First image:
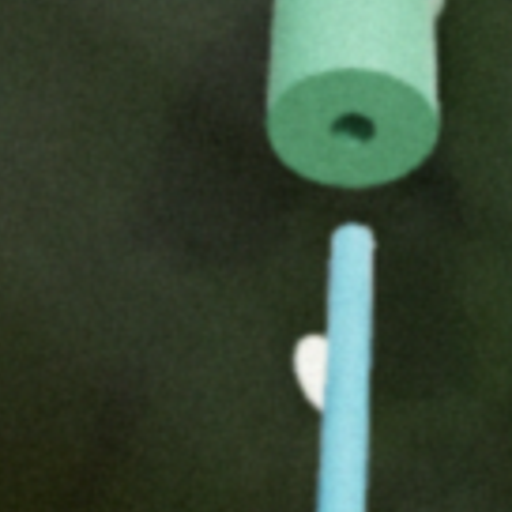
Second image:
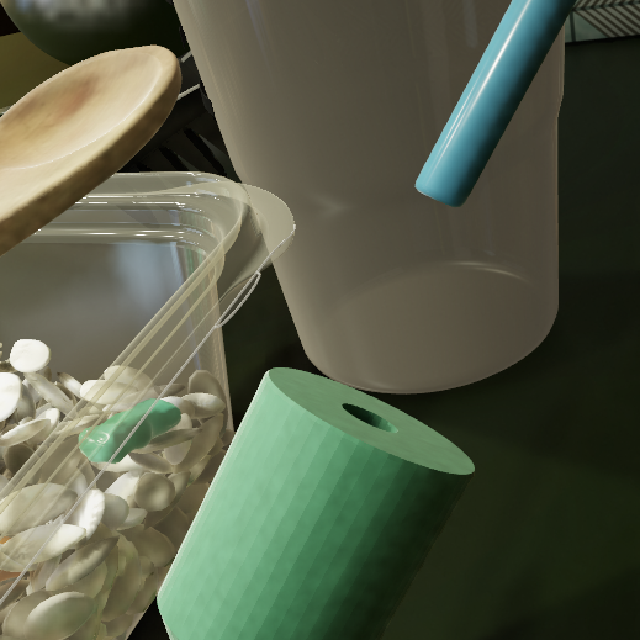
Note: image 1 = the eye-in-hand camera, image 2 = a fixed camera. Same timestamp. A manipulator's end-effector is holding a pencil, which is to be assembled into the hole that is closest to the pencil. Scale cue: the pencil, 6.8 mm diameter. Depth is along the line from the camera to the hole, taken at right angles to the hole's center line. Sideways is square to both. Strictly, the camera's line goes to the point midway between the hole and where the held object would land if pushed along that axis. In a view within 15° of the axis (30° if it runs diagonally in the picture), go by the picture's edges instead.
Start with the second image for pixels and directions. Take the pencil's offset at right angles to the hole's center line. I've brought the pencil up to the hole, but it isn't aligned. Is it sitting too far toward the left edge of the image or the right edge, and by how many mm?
The left edge, 5 mm

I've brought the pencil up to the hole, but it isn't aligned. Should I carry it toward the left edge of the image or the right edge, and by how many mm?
The right edge, 5 mm

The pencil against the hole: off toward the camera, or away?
toward the camera

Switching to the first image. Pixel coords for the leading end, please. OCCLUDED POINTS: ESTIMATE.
(352, 235)

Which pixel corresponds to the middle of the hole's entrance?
(352, 129)

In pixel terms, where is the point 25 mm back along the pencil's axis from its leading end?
(347, 359)

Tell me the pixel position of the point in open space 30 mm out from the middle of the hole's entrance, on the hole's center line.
(351, 256)

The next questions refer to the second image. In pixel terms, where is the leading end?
(435, 200)

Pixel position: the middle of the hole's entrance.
(369, 417)

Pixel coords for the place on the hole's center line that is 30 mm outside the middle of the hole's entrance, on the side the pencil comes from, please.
(474, 219)

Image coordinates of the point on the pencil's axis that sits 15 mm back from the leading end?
(495, 90)

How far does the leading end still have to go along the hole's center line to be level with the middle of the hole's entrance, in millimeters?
30 mm

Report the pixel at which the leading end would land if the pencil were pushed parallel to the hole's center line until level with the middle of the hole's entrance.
(331, 403)

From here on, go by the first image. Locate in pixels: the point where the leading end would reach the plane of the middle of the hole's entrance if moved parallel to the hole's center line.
(353, 105)

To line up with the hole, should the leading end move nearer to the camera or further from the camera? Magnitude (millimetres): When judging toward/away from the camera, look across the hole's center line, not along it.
6 mm further

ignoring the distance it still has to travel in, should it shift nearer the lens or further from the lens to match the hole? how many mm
further from the lens, 6 mm
